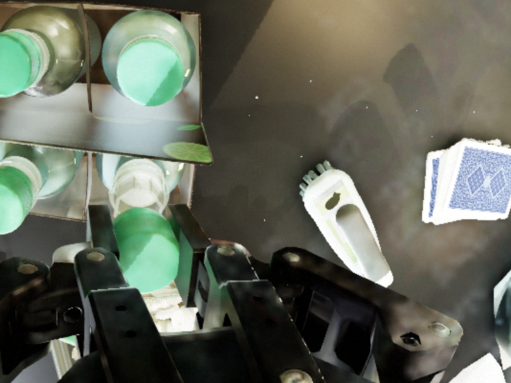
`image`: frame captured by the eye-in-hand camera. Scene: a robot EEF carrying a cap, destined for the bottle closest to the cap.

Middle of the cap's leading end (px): (138, 237)
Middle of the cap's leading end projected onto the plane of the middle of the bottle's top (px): (139, 218)
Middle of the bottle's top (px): (138, 211)
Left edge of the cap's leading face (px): (105, 238)
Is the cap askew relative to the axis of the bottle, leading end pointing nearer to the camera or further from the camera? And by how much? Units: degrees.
1° further
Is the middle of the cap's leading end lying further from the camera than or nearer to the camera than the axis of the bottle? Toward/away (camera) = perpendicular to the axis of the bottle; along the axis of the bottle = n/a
Further
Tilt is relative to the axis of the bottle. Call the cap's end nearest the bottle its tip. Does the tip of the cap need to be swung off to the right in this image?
Yes.
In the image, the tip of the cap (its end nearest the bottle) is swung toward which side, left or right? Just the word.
left
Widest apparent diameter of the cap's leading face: 67 px
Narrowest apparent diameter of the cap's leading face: 59 px
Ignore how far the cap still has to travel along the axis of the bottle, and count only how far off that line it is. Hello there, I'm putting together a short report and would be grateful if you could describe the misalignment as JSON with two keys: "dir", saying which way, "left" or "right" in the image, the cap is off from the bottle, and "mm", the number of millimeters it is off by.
{"dir": "right", "mm": 1}
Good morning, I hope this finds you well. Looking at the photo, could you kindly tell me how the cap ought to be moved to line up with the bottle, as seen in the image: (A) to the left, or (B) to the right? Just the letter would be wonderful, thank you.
A
